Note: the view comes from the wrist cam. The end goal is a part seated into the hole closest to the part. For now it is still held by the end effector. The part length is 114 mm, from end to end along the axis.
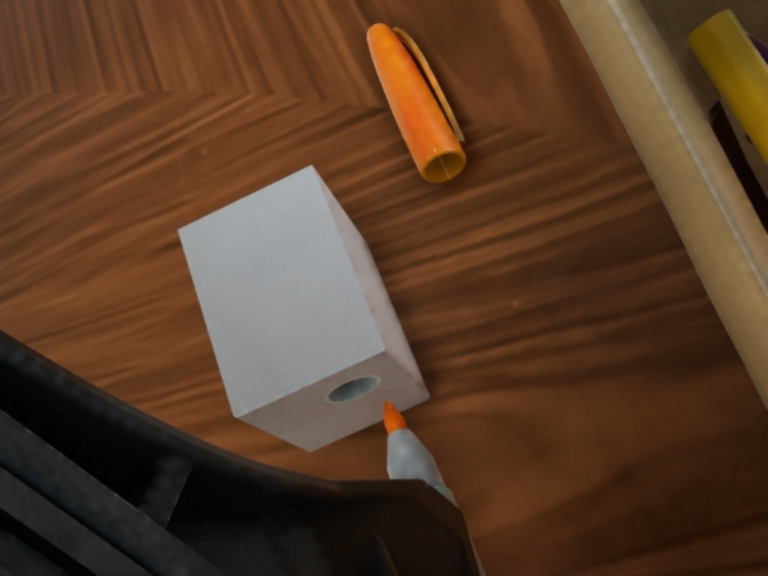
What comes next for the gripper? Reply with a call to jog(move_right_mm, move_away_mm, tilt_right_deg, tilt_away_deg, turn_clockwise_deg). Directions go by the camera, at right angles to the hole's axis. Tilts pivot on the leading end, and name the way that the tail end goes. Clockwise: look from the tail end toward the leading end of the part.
jog(-6.1, -0.8, 1, 14, 0)
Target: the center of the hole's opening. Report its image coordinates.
(353, 389)
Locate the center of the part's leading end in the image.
(386, 400)
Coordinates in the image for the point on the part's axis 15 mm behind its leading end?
(407, 457)
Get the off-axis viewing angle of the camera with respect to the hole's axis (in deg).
72°
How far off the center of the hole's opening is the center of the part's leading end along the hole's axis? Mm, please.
4.9 mm
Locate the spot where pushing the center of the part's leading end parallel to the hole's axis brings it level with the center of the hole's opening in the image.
(378, 380)
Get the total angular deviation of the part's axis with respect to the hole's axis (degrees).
14°
